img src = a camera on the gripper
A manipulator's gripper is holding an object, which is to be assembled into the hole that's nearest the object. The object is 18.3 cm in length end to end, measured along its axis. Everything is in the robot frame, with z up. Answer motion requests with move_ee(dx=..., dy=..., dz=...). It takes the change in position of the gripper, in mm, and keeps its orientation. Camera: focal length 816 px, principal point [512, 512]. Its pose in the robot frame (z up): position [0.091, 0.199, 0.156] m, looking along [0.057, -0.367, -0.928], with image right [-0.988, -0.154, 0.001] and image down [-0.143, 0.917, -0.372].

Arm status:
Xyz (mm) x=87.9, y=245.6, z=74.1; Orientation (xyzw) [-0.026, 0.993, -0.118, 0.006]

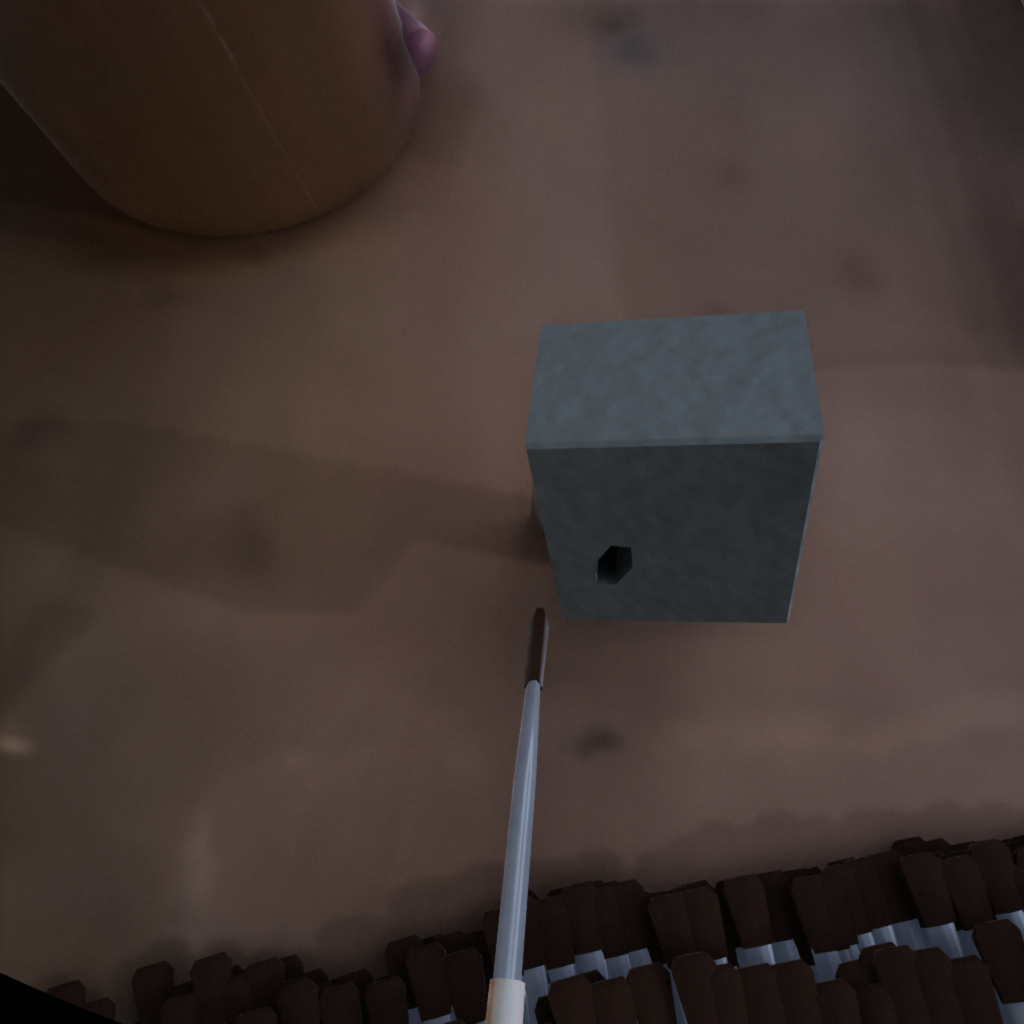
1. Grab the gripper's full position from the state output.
x=87.9, y=245.6, z=74.1
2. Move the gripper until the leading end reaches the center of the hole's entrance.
move_ee(dx=-8.8, dy=-9.0, dz=-2.5)
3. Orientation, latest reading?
[-0.026, 0.993, -0.118, 0.006]
